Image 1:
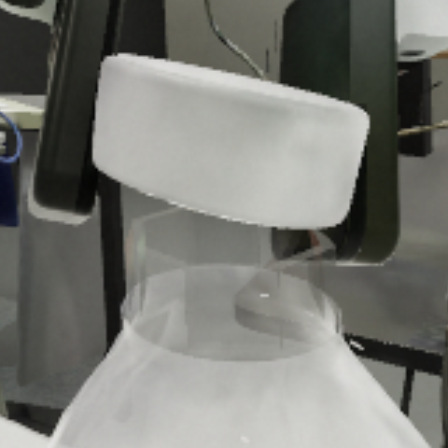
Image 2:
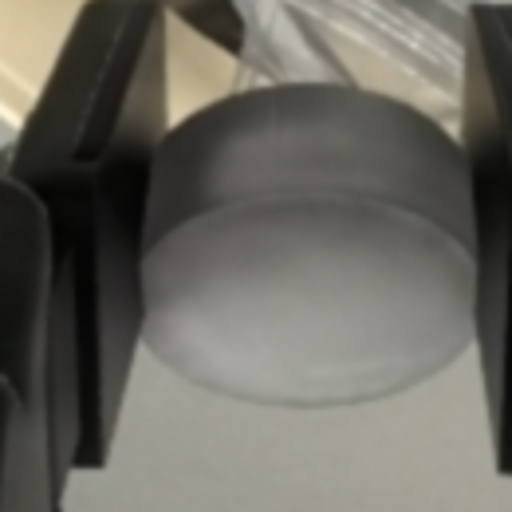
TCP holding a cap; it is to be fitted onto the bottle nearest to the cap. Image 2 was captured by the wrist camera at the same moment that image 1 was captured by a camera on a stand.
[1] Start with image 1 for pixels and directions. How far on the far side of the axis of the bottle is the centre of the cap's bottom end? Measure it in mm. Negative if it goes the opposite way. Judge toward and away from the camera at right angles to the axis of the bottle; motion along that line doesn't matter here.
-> -2
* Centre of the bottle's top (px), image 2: (347, 131)
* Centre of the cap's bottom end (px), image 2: (308, 194)
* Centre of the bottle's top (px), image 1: (223, 231)
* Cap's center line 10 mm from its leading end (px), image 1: (227, 96)
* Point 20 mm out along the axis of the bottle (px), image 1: (215, 62)
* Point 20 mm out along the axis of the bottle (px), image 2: (287, 312)
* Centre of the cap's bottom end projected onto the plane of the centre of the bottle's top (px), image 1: (211, 237)
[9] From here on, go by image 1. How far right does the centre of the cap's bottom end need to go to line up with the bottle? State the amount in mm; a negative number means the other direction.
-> 1
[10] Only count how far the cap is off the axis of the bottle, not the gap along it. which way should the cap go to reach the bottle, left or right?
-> right
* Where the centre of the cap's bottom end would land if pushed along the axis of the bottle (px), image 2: (326, 140)
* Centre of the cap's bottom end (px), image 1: (208, 181)
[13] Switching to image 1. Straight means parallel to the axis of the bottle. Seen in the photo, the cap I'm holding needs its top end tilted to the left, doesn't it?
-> Yes
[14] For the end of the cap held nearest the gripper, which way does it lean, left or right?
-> right
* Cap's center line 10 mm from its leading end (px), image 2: (308, 291)
